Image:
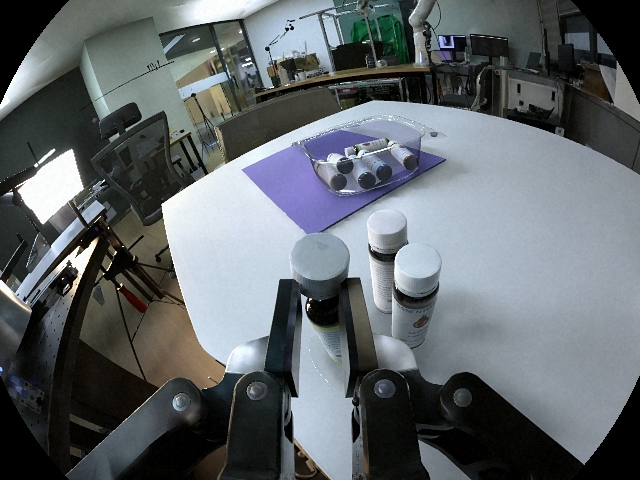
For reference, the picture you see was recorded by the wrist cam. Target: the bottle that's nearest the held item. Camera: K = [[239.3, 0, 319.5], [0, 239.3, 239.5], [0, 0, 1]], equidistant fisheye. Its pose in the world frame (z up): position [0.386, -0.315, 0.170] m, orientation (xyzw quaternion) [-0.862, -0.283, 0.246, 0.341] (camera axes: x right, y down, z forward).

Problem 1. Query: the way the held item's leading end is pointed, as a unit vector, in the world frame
[-0.26, -0.05, -0.96]

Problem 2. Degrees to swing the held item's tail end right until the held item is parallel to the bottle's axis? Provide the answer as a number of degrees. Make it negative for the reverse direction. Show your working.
Leading end at (319, 275)
10 mm back along its center line: (319, 260)
If it were straight, that would be at (313, 258)
The difference has a component of 5.0 px right
At about 2.8 px/mm, that's 5.0 / 2.8 = 1.8 mm
Its tail end leans asin(1.8 / 10) = 10° that way, so its leading end points left
Answer: -10

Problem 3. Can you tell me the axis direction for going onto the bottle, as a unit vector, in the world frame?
[0.00, 0.00, -1.00]

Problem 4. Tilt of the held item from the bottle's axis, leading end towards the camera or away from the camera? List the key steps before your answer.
Leading end at (319, 275)
10 mm back along its center line: (319, 260)
If it were straight, that would be at (313, 258)
The difference has a component of 3.9 px towards the camera
At about 1.95 px/mm, that's 3.9 / 1.95 = 2.0 mm
Its tail end leans asin(2.0 / 10) = 12° that way, so its leading end points away from the camera
Answer: Away

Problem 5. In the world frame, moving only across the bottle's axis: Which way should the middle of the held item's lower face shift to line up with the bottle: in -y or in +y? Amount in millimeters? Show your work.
Move right ≈ -0.9 mm, along [0.53, 0.85, 0.00]
Move away from the camera ≈ 3.6 mm, along [-0.85, 0.53, 0.00]
y: -0.9 × 0.85 + 3.6 × 0.53 = 1.1 mm
Answer: +y, 1.1 mm

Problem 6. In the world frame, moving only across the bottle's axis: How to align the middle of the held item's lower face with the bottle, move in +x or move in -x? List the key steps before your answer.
Move right ≈ -0.9 mm, along [0.53, 0.85, 0.00]
Move away from the camera ≈ 3.6 mm, along [-0.85, 0.53, 0.00]
x: -0.9 × 0.53 + 3.6 × -0.85 = -3.5 mm
Answer: -x

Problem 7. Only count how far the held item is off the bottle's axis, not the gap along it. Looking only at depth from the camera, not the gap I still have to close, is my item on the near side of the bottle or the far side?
It's on the near side.

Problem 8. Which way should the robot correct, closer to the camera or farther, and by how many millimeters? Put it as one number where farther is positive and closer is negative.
+3.6 mm

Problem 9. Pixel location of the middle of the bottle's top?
(324, 293)

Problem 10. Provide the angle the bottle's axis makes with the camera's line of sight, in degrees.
37°

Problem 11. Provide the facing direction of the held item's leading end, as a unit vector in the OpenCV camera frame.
[0.00, 0.65, 0.76]

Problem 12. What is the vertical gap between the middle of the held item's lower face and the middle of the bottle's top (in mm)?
16.5 mm

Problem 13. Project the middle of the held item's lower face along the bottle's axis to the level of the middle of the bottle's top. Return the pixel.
(328, 298)
